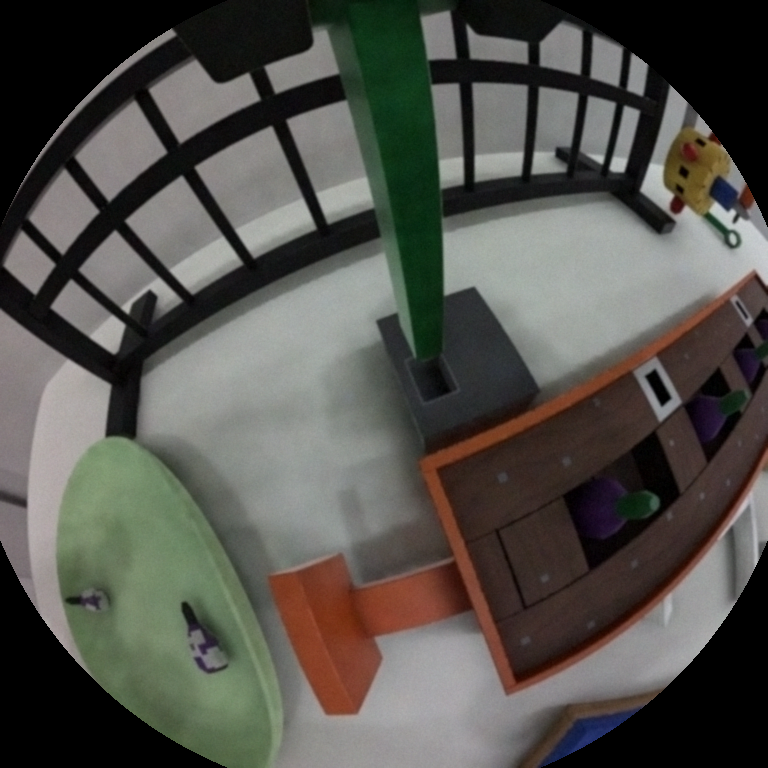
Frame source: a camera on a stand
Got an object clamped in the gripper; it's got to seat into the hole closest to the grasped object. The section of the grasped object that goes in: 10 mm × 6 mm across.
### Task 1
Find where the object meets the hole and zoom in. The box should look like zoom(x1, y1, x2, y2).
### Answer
zoom(260, 190, 570, 500)
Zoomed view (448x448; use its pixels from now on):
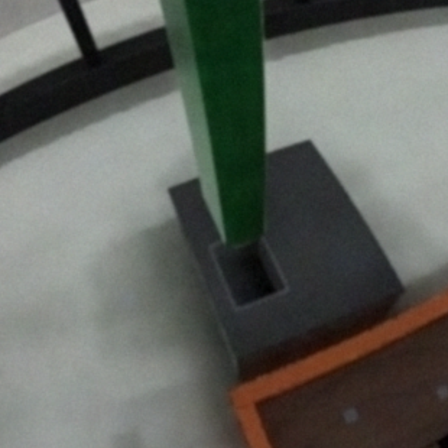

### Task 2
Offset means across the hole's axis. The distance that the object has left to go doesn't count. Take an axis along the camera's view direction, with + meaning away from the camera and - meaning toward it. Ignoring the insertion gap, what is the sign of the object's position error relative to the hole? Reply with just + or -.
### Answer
-

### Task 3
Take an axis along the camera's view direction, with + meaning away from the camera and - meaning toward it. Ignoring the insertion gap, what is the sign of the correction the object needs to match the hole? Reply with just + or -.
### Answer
+

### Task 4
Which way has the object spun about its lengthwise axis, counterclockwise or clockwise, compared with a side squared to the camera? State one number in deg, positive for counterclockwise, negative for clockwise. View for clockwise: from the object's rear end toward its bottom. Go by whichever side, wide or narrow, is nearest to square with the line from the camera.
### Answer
16.9

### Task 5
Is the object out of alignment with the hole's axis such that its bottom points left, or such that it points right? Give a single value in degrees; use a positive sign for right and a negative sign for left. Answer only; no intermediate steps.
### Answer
-0.4

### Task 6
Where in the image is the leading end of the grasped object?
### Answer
(235,231)

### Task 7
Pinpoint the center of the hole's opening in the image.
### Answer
(247,267)

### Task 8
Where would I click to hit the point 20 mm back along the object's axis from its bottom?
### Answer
(225,141)

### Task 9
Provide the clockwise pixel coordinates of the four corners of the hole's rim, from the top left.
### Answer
(211,247), (257,230), (286,288), (236,308)

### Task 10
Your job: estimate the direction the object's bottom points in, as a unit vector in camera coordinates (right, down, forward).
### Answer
[0.17, 0.42, 0.89]

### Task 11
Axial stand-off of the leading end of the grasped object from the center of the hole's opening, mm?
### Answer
21 mm

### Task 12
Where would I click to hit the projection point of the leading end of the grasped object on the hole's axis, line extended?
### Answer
(243,210)

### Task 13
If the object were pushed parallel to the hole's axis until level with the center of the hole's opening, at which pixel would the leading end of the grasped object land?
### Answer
(241,284)

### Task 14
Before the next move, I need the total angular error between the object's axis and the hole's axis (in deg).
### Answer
0.7

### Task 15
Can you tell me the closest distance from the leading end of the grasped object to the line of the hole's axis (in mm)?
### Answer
4
